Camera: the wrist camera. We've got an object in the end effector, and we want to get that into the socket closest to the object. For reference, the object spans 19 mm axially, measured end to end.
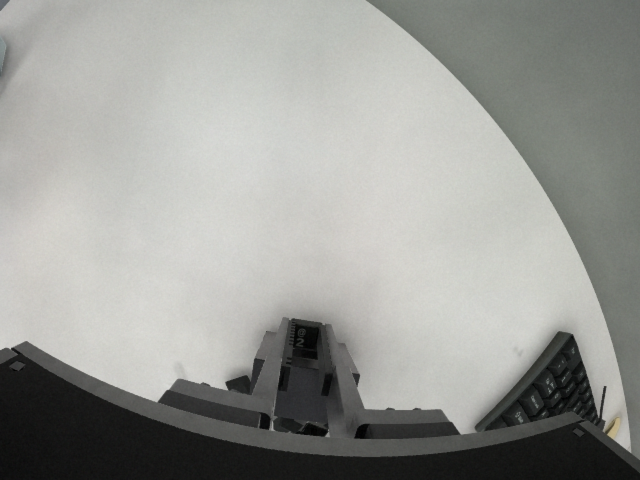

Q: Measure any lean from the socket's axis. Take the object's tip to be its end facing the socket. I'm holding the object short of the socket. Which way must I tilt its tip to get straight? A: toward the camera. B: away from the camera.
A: A

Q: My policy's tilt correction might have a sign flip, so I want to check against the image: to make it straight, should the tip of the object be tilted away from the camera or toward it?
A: The tip should be tilted toward the camera.

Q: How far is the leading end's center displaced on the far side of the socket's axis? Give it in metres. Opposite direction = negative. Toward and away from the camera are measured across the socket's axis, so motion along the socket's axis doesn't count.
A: 0.000

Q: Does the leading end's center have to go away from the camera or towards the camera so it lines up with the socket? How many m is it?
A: 0.000 m
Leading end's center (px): (302, 350)
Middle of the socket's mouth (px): (308, 353)
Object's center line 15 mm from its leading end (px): (306, 326)
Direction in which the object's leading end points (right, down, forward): [-0.17, 0.99, 0.02]
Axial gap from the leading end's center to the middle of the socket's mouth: 0.001 m
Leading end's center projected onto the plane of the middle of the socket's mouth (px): (301, 352)
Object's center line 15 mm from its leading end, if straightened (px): (306, 326)
